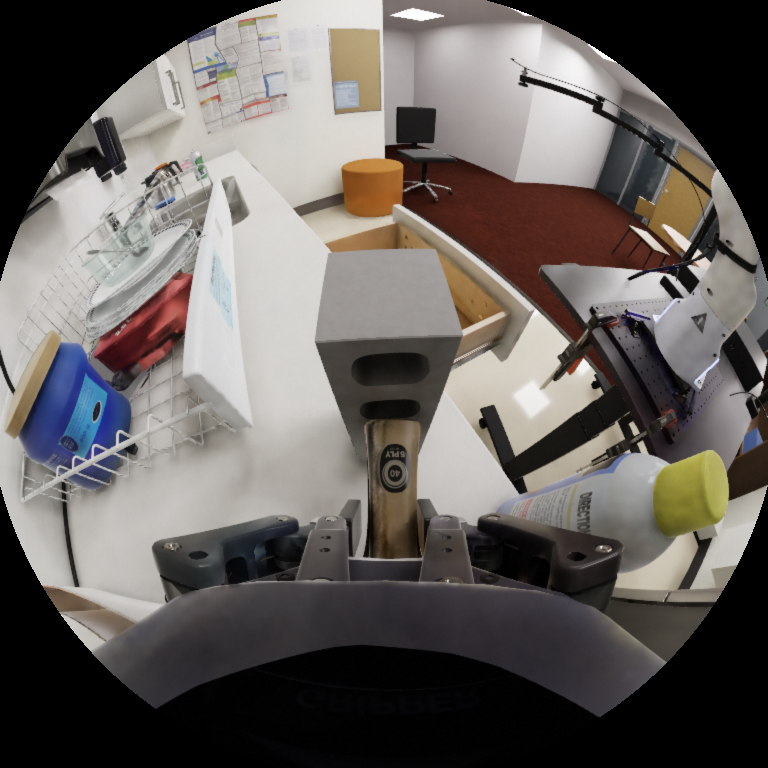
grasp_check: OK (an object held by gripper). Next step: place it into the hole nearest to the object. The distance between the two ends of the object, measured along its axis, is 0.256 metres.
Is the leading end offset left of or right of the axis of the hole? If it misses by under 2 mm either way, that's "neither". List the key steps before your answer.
Leading end at (392, 425), hole at (390, 410)
Gap along the axis ≈ 4.8 mm
Pushed straight in, it lands at (392, 417)
Its miss has a component of 1.6 px right
Scale that way ≈ 1.74 px/mm
Offset = 1.6 / 1.74 = 0.9 mm
So: neither
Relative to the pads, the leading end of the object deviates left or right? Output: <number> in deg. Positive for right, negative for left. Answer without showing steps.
+1
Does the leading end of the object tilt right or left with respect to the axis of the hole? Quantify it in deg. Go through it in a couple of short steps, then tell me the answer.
Leading end at (392, 425)
50 mm back along its center line: (391, 511)
If it were straight, that would be at (398, 511)
The difference has a component of 7.0 px left
At about 1.89 px/mm, that's 7.0 / 1.89 = 3.7 mm
Its rear end leans asin(3.7 / 50) = 4° that way, so its leading end points right
So: 4° right
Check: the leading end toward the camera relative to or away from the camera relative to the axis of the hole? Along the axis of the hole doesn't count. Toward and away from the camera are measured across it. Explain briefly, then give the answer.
Leading end at (392, 425), hole at (390, 410)
Gap along the axis ≈ 4.8 mm
Pushed straight in, it lands at (392, 417)
Its miss has a component of 7.7 px away from the camera
Scale that way ≈ 0.69 px/mm
Offset = 7.7 / 0.69 = 11.2 mm
So: Away
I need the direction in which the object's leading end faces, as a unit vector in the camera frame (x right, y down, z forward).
[0.02, -0.87, 0.50]
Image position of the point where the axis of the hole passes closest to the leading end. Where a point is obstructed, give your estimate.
(390, 418)
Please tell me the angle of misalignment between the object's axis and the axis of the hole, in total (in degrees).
4
